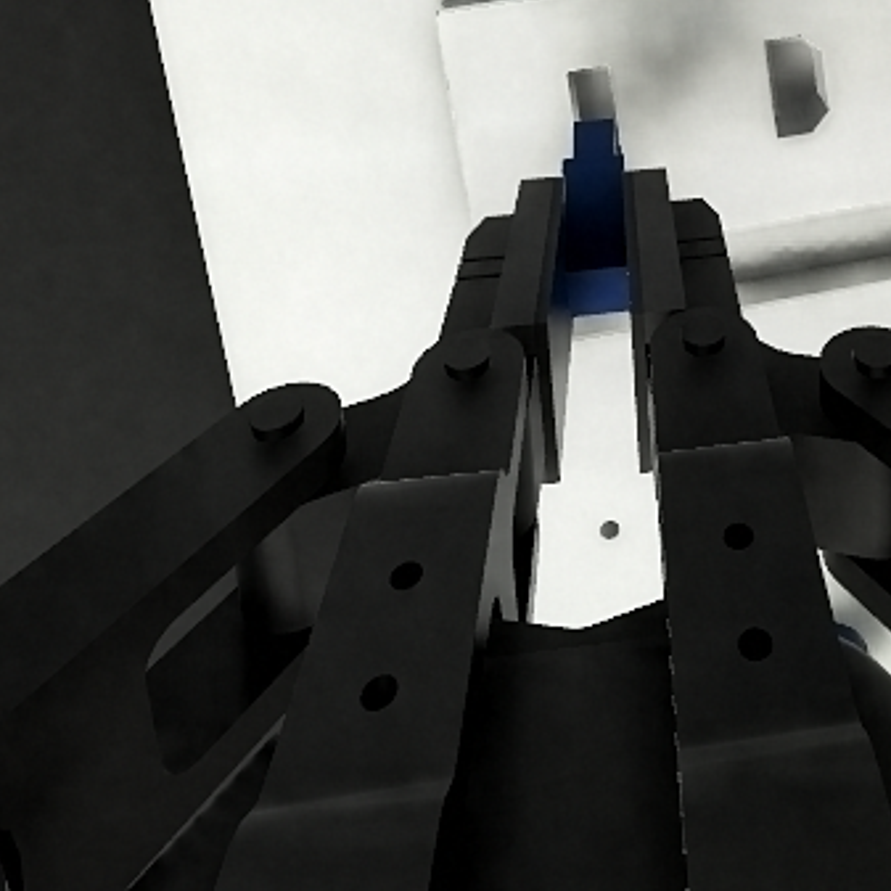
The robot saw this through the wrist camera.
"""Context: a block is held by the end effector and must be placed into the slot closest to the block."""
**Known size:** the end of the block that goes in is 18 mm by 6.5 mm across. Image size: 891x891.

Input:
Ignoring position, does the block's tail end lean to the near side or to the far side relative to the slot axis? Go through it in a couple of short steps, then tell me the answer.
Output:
If it were straight, the block would be seen about 23° from end-on
It's seen about 44° from end-on
Its tail end leans 44 - 23 = 21° to the far side, so its leading end points to the near side
So: Far side
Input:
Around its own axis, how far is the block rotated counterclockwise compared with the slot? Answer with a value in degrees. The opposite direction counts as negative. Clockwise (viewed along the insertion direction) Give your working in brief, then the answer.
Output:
Across its leading end, its midline runs from [578, 162] to [617, 159]
Matched to the slot, that would run from [578, 164] to [616, 158]
So it's rolled about 5° clockwise
So: -5
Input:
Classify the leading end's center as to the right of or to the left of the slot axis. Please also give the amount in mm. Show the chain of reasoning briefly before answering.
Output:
Leading end at [597, 161], slot at [595, 120]
Gap along the axis ≈ 13.9 mm
Pushed straight in, it lands at [599, 130]
Its miss has a component of 4.3 px right
Scale that way ≈ 5.57 px/mm
Offset = 4.3 / 5.57 = 0.8 mm
So: 0.8 mm right
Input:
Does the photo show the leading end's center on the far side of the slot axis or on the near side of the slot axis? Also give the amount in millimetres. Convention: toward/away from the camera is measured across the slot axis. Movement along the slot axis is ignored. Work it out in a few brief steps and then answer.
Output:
Leading end at [597, 161], slot at [595, 120]
Gap along the axis ≈ 13.9 mm
Pushed straight in, it lands at [599, 130]
Its miss has a component of 9.8 px to the far side
Scale that way ≈ 5.35 px/mm
Offset = 9.8 / 5.35 = 1.8 mm
So: 1.8 mm to the far side
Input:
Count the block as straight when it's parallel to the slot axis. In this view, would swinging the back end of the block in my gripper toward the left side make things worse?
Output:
No
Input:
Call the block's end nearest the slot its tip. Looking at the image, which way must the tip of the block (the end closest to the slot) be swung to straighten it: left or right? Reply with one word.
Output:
right
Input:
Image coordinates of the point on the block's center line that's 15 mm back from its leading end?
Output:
[598, 231]
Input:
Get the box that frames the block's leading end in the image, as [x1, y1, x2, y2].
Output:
[573, 118, 620, 201]
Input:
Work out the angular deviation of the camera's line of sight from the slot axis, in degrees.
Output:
21
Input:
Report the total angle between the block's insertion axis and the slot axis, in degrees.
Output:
22
